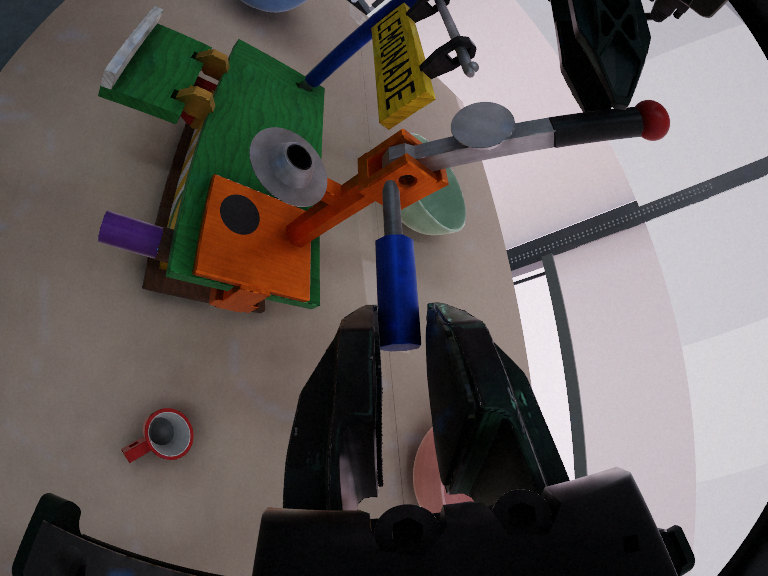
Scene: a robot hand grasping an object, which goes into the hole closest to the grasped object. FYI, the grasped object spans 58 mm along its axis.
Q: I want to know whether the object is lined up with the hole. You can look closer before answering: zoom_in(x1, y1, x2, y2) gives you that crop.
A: zoom_in(310, 100, 480, 270)
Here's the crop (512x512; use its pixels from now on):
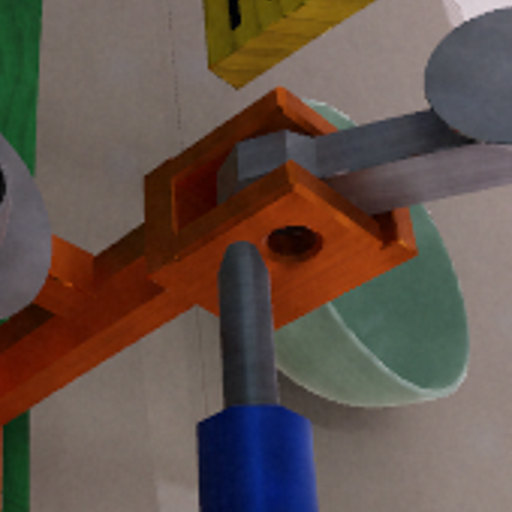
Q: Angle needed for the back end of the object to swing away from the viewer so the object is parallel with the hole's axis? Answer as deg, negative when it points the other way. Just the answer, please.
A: 0
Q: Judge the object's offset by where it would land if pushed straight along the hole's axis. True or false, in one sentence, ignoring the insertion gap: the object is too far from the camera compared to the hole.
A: False, it is not too far from the camera.
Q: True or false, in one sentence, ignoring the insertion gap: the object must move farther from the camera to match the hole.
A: True, it must move farther from the camera.
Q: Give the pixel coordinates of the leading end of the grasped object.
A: [241, 248]
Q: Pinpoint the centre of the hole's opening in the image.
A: [292, 244]
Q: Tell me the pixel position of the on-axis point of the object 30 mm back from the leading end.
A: [255, 478]
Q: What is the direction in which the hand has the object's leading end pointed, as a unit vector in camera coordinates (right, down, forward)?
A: [-0.04, -0.94, 0.34]
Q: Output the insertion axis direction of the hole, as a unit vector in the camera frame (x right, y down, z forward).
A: [-0.06, -0.94, 0.34]
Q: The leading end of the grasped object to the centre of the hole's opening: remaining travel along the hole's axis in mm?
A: 6.9 mm
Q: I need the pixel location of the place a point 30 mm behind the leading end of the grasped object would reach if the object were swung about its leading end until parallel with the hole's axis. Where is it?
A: [260, 478]
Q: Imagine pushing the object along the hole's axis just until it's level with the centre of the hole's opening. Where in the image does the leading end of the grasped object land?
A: [237, 204]
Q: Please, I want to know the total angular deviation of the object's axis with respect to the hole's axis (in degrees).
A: 1°
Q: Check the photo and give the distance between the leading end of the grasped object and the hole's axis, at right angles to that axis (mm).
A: 11.2 mm
